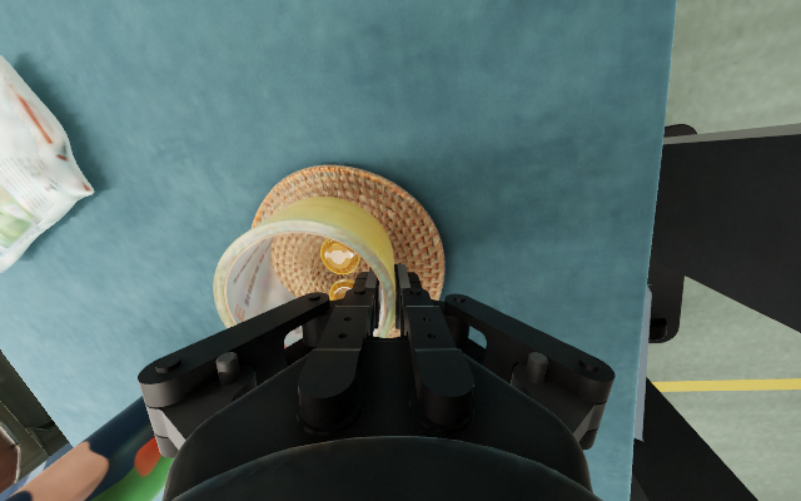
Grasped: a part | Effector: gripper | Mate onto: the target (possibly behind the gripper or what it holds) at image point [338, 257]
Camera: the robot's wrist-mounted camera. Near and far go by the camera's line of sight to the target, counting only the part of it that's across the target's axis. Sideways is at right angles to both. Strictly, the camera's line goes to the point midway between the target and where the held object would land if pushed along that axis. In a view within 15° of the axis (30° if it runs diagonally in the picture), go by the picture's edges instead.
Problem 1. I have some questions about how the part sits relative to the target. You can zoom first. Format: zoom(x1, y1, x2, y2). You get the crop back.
zoom(220, 160, 440, 380)
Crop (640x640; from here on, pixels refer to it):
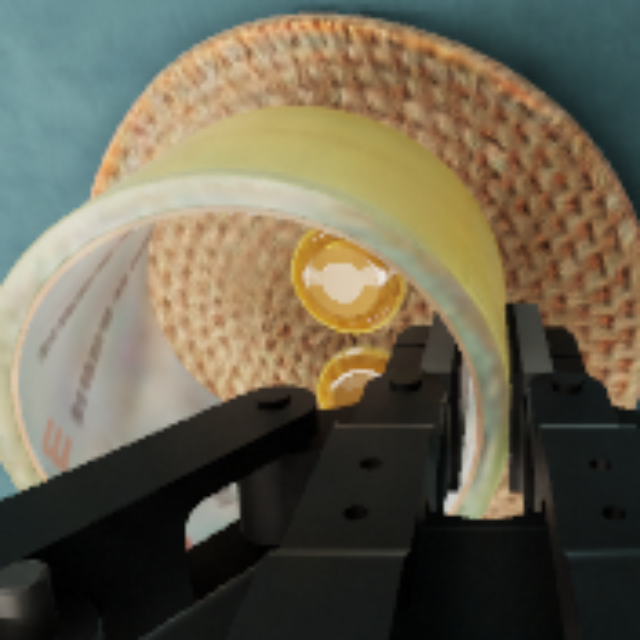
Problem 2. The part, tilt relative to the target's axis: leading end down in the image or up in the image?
up
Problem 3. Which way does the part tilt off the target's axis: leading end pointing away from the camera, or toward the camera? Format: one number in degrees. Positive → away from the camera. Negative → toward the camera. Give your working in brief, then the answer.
Leading end at [316, 295]
30 mm back along its center line: [285, 358]
If it were straight, that would be at [251, 349]
The difference has a component of 16.2 px toward the camera
At about 4.12 px/mm, that's 16.2 / 4.12 = 3.9 mm
Its rear end leans asin(3.9 / 30) = 7° that way, so its leading end points away from the camera
Answer: 7
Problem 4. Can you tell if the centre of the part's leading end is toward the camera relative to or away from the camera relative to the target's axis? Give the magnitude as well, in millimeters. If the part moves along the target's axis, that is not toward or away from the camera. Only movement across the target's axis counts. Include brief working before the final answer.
Leading end at [316, 295], target at [342, 282]
Gap along the axis ≈ 10.7 mm
Pushed straight on, it lands at [335, 279]
Its miss has a component of 3.3 px away from the camera
Scale that way ≈ 3.48 px/mm
Offset = 3.3 / 3.48 = 0.9 mm
Answer: away, 0.9 mm
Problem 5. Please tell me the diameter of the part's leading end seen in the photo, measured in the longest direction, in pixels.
389 px
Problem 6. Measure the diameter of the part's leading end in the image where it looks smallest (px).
339 px
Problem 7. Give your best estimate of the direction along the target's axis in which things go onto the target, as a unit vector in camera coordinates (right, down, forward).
[0.18, -0.32, 0.93]
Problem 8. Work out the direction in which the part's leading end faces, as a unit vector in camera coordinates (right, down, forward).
[-0.05, -0.39, 0.92]
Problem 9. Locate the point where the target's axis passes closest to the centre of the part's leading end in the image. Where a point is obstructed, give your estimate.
[324, 298]
